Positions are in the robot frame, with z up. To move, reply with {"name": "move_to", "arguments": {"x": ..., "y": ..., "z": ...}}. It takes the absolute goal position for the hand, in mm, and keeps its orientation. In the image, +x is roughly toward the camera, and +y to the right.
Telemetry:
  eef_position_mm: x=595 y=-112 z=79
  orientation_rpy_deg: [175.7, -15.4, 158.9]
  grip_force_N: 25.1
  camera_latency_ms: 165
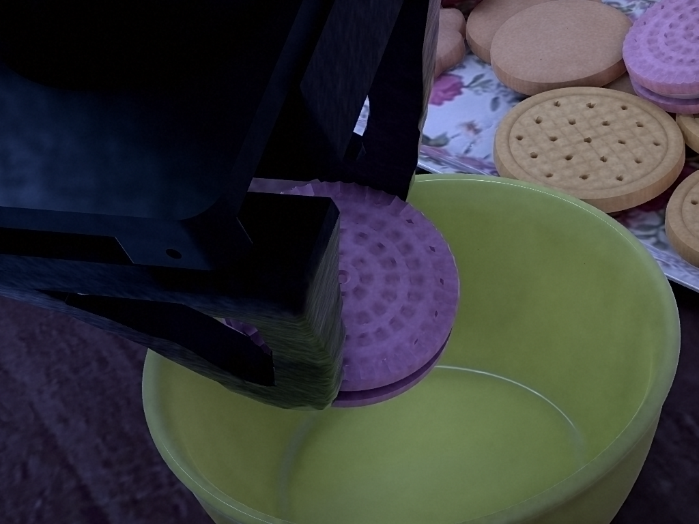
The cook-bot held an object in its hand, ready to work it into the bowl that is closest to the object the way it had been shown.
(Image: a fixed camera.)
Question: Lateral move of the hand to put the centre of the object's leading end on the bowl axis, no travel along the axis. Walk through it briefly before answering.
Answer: Now at x=595 y=-112 z=79
Move by x=-15 y=11 z=0
x: 595 - 15 = 580
y: -112 + 11 = -101
z: 79 + 0 = 79
So: {"name": "move_to", "arguments": {"x": 580, "y": -101, "z": 79}}
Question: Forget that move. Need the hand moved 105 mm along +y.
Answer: {"name": "move_to", "arguments": {"x": 595, "y": -7, "z": 79}}
